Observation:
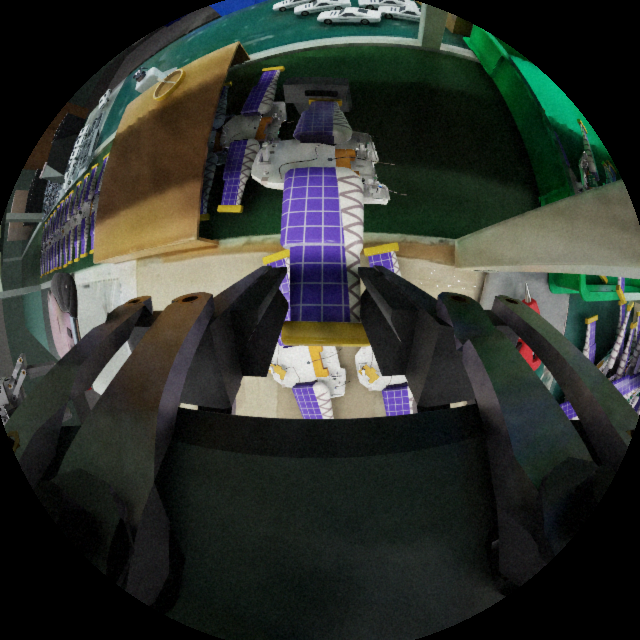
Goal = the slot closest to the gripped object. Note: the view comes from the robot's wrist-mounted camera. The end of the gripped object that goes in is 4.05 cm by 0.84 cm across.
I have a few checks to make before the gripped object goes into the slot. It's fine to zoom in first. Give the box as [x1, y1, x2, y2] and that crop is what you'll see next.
[280, 80, 380, 180]
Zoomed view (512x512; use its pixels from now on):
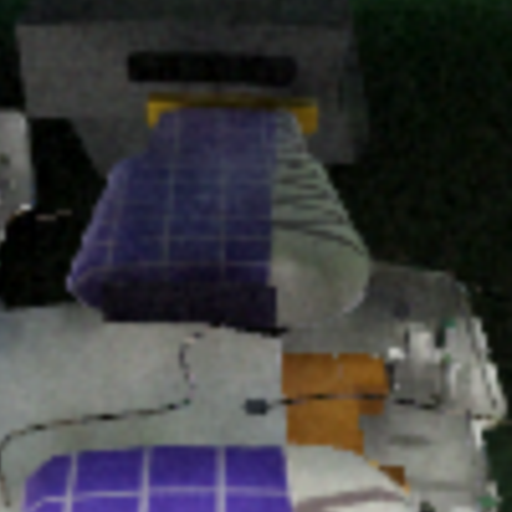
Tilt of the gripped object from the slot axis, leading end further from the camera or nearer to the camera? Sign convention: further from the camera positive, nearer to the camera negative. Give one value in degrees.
+8
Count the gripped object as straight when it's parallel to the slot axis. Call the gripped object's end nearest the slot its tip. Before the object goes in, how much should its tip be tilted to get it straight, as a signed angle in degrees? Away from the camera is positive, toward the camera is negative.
-8°
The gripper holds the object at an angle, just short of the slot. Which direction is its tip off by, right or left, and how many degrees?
Left, 3 degrees
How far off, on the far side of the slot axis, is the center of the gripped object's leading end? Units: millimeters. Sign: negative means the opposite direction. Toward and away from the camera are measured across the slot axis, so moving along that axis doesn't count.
+5.0
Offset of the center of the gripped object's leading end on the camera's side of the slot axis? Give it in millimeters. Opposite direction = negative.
-5.0
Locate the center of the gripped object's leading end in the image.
[231, 105]
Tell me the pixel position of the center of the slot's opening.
[211, 68]
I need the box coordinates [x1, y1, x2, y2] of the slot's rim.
[125, 52, 297, 87]
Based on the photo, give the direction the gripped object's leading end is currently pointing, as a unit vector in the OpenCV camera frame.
[0.01, -0.95, 0.31]
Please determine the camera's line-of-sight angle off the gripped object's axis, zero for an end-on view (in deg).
17°
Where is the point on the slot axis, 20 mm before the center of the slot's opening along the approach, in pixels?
[204, 97]
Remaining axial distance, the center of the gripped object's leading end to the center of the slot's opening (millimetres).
Can't tell exactly at this size: about 0 to 18 mm. A closer look would settle it.
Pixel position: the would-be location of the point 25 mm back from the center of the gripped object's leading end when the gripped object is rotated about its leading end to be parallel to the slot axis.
[224, 145]
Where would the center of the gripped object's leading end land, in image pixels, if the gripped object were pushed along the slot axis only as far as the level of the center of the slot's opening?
[234, 88]
